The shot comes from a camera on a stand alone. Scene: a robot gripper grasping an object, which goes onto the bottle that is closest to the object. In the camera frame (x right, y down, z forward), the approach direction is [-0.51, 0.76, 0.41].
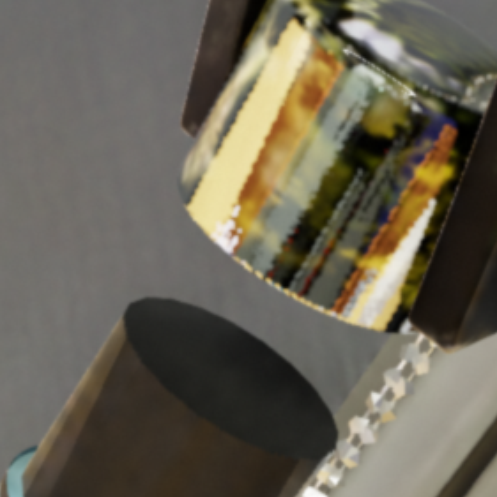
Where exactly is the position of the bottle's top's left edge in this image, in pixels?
(127, 304)
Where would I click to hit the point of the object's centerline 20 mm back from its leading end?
(387, 114)
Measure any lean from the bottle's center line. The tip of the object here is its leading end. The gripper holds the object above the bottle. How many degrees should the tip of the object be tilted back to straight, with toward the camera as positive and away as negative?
+3°
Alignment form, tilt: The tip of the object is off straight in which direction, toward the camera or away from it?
The tip is off straight by 3° away from the camera.
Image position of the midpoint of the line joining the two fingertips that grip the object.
(353, 225)
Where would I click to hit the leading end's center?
(310, 245)
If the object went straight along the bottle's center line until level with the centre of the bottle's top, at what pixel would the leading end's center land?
(227, 370)
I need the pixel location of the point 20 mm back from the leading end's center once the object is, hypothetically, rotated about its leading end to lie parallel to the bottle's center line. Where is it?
(395, 117)
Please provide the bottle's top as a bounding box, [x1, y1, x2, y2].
[123, 296, 340, 458]
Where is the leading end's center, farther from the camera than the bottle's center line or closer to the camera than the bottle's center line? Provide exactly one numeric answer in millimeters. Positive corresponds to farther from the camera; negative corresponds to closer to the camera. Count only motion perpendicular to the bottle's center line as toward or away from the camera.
0.2
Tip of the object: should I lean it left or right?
Left.
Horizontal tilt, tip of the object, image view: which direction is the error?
Right
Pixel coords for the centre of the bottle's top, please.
(233, 374)
